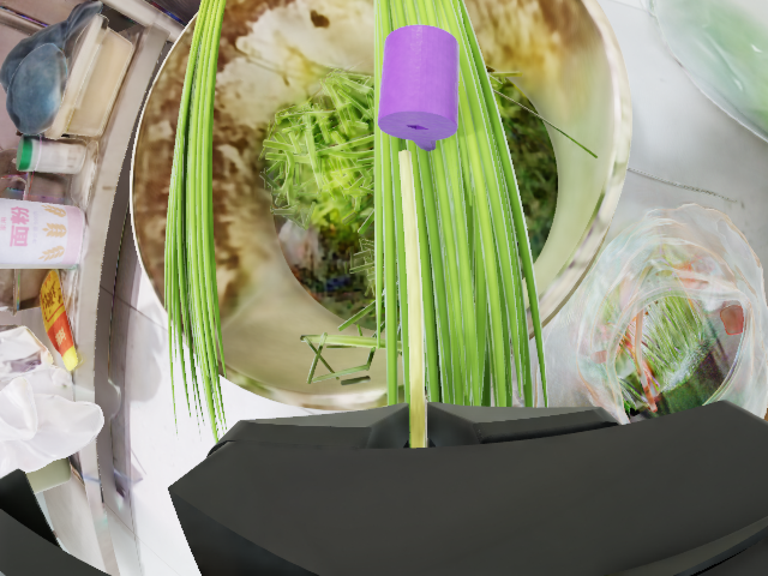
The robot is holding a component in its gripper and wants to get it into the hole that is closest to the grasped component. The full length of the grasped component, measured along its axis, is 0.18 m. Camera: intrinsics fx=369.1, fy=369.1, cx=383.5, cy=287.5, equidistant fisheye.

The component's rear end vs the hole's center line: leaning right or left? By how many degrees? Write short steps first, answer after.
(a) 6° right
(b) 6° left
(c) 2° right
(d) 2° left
Leading end at [404, 149]
50 mm back along its center line: [411, 303]
If it were straight, that would be at [393, 302]
The difference has a component of 17.9 px right
At about 3.21 px/mm, that's 17.9 / 3.21 = 5.6 mm
Its rear end leans asin(5.6 / 50) = 6° that way, so its leading end points left
Answer: a

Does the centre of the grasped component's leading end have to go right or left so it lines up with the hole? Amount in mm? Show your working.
Leading end at [404, 149], hole at [417, 127]
Gap along the axis ≈ 5.1 mm
Pushed straight in, it lands at [405, 135]
Its miss has a component of 11.4 px left
Scale that way ≈ 3.14 px/mm
Offset = 11.4 / 3.14 = 3.6 mm
Answer: Right, 3.6 mm

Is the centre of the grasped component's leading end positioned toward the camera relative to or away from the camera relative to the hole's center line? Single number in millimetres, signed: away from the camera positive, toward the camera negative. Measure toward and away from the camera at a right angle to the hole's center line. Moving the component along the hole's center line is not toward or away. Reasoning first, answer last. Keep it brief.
Leading end at [404, 149], hole at [417, 127]
Gap along the axis ≈ 5.1 mm
Pushed straight in, it lands at [405, 135]
Its miss has a component of 8.9 px away from the camera
Scale that way ≈ 1.13 px/mm
Offset = 8.9 / 1.13 = 7.9 mm
Answer: +7.9

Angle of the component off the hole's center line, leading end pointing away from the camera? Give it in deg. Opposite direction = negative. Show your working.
If it were straight, the component would be seen about 71° from end-on
It's seen about 66° from end-on
Its rear end leans 71 - 66 = 5° toward the camera, so its leading end points away from the camera
Answer: +5
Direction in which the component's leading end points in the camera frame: [-0.03, -1.00, 0.04]
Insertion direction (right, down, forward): [0.07, -1.00, -0.05]
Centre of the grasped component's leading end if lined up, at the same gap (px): [416, 142]
